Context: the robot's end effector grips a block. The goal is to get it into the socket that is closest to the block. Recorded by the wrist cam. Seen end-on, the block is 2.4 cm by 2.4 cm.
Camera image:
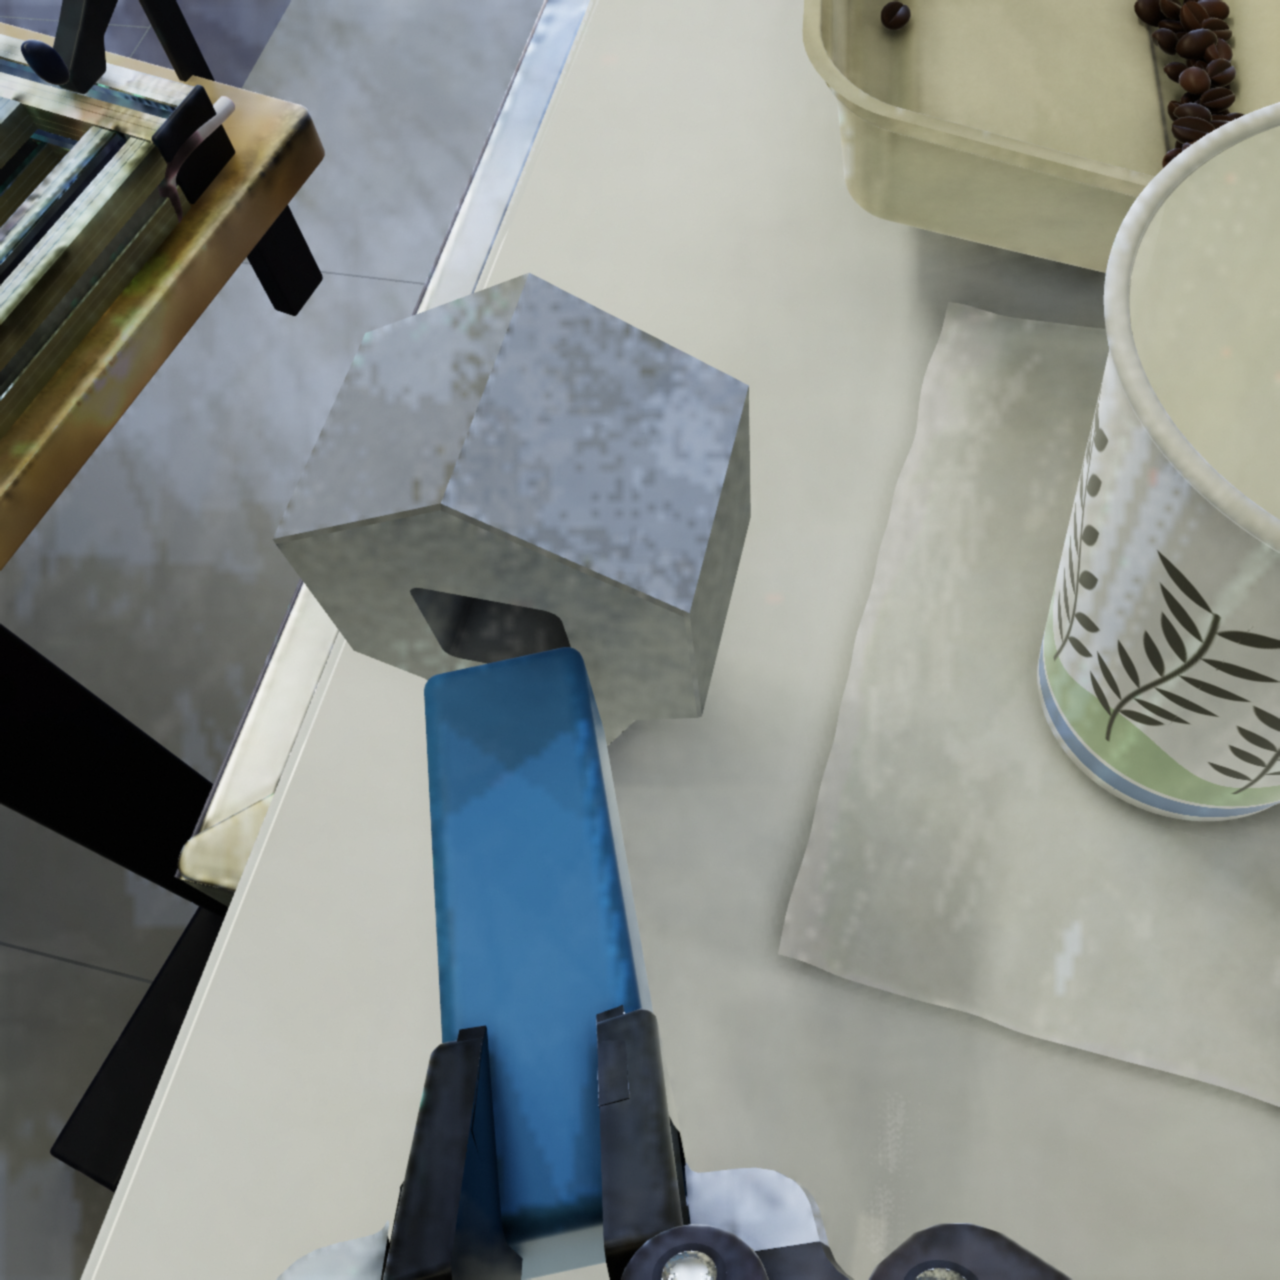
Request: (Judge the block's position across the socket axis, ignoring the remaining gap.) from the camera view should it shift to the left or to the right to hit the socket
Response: to the left
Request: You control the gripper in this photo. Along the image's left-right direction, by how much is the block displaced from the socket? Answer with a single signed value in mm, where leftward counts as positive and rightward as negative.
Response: -6.0 mm
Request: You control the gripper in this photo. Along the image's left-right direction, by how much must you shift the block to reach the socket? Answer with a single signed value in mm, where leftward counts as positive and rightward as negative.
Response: +6.0 mm
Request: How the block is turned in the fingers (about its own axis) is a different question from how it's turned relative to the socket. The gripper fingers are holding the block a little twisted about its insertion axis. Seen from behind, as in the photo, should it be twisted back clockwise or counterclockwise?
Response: Clockwise
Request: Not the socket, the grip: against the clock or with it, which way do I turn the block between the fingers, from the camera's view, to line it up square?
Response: with
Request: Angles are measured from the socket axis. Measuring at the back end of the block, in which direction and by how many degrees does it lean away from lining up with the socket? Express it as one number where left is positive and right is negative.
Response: -19.0°
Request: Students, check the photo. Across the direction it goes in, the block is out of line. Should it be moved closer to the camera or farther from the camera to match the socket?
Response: Farther
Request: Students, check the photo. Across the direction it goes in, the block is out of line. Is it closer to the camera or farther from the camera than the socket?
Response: Closer
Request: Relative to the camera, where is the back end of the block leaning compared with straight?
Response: Toward the camera
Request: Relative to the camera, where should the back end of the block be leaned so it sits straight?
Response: Away from the camera
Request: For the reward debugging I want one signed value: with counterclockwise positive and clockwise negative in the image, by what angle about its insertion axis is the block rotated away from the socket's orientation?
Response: 2.9°
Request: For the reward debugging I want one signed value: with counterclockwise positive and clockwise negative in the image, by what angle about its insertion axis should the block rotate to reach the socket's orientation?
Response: -2.9°
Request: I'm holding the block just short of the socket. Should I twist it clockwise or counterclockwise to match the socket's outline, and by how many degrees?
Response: Clockwise, 2.9 degrees.
